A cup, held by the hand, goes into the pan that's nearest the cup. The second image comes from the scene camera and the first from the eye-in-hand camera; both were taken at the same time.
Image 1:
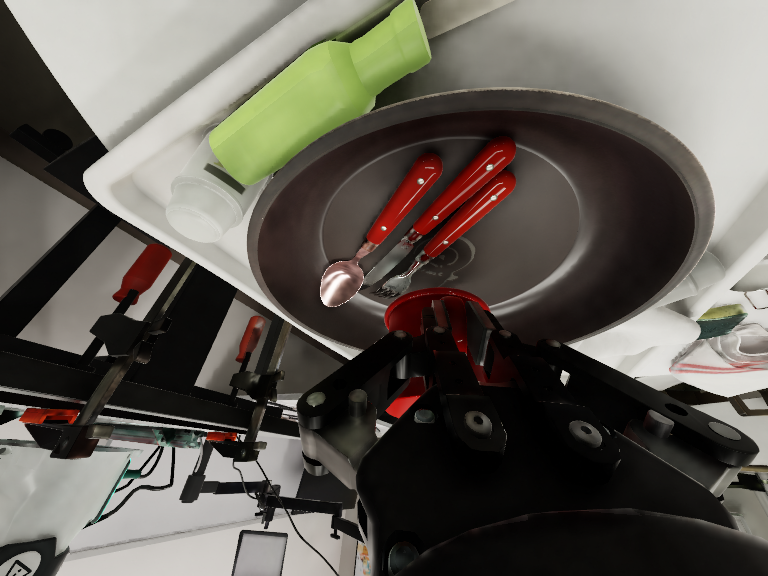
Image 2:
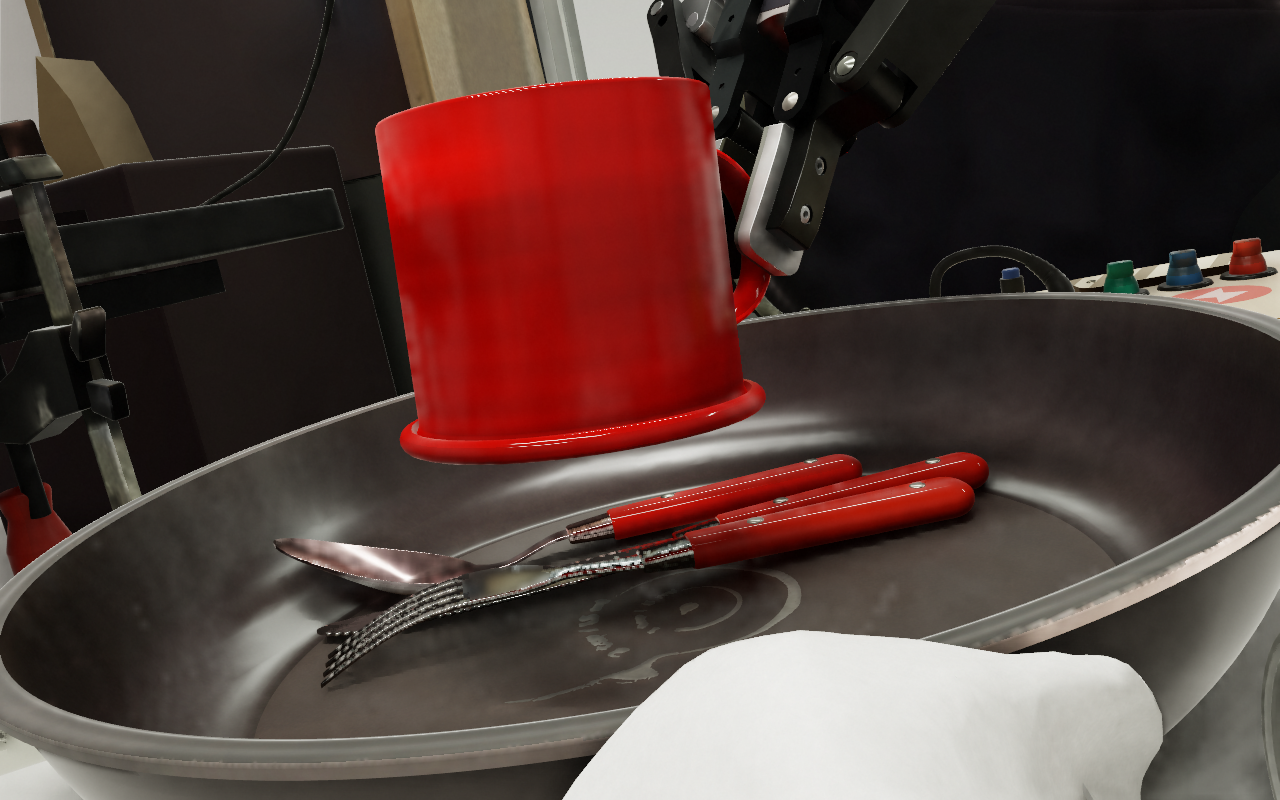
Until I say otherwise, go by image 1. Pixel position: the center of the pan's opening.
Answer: [441, 304]
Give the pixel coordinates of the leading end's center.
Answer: [435, 317]
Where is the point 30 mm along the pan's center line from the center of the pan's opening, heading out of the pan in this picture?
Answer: [442, 337]
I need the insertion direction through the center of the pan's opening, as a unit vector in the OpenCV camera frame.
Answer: [0.08, -0.83, 0.55]
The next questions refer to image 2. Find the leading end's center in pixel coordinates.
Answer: [586, 426]
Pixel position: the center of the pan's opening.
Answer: [638, 431]
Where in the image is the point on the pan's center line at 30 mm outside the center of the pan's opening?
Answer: [615, 319]
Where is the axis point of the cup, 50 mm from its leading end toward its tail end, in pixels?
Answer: [559, 228]
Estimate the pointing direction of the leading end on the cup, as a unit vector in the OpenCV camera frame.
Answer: [0.13, 0.98, 0.15]
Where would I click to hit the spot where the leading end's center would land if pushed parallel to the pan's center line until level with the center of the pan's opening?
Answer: [590, 446]
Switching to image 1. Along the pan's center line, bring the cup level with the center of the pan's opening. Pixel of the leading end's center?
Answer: [435, 312]
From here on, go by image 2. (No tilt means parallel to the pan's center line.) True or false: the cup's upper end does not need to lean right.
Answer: true
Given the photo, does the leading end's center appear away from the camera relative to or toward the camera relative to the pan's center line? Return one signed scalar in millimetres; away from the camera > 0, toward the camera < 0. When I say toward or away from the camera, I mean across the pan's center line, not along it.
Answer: -6
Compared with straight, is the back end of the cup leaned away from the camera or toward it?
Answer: Away from the camera
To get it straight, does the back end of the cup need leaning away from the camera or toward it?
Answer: Toward the camera
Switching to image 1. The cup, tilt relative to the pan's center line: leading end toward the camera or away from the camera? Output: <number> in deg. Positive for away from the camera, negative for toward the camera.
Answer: +5
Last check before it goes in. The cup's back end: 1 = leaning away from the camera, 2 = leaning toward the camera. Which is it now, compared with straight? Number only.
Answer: 2
